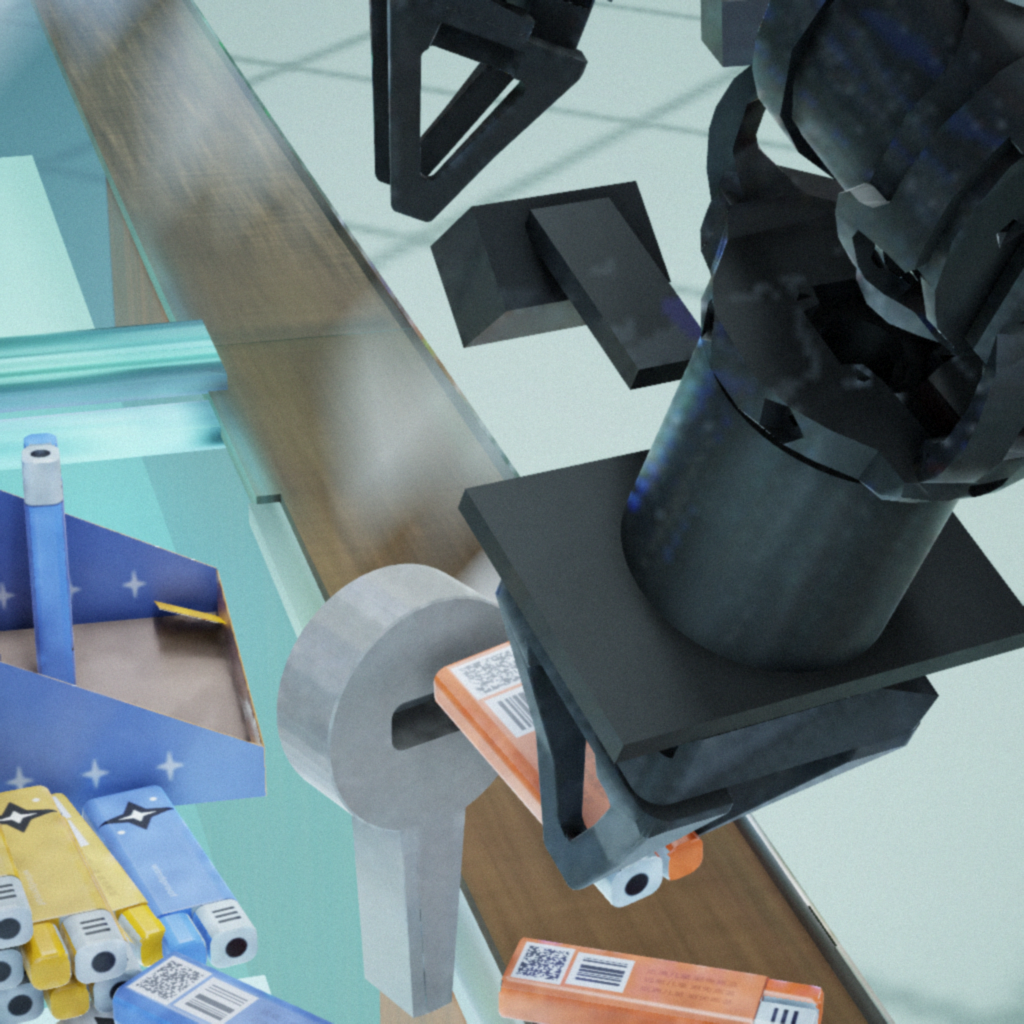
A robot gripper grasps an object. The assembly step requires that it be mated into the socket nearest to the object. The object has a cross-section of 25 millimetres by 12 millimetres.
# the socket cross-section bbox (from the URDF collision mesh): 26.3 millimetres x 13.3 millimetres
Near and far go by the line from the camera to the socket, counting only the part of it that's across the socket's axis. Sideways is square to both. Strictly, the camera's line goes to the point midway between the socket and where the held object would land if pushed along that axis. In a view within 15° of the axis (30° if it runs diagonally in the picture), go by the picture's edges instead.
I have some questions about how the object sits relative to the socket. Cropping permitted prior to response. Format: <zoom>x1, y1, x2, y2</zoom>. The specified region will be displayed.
<zoom>350, 490, 770, 910</zoom>
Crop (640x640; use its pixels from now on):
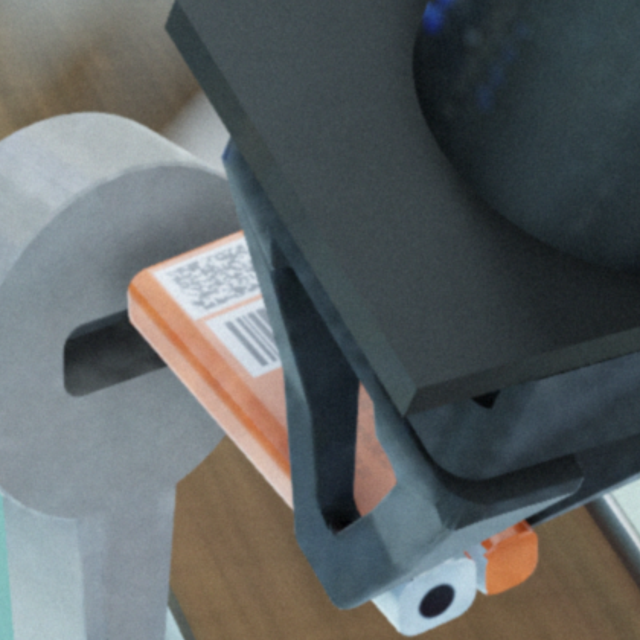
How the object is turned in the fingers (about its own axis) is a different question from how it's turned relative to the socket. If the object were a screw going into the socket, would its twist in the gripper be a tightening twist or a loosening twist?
It would be a loosening twist of 10 degrees.
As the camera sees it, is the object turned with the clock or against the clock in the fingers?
against
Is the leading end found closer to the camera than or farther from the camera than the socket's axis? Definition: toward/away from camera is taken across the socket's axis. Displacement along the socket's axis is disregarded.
Closer
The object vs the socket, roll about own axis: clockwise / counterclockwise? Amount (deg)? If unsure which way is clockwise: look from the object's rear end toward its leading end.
9° counterclockwise
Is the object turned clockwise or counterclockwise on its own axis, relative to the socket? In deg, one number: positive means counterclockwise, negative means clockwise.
9
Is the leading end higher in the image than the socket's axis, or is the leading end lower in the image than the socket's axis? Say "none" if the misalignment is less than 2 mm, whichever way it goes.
Higher
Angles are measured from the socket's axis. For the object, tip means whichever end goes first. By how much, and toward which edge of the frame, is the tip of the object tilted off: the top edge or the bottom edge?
11° toward the top edge
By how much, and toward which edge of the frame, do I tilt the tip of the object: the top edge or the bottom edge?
11° toward the bottom edge
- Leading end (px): (194, 275)
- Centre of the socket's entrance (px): (129, 344)
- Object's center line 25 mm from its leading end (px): (273, 364)
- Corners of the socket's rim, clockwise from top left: (63, 330), (194, 286), (193, 357), (63, 402)
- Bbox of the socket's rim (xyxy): [63, 286, 194, 402]
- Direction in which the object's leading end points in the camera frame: [-0.50, -0.50, 0.70]
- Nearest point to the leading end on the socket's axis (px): (179, 377)
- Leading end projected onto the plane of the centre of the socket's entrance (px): (144, 244)
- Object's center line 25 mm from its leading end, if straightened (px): (290, 336)
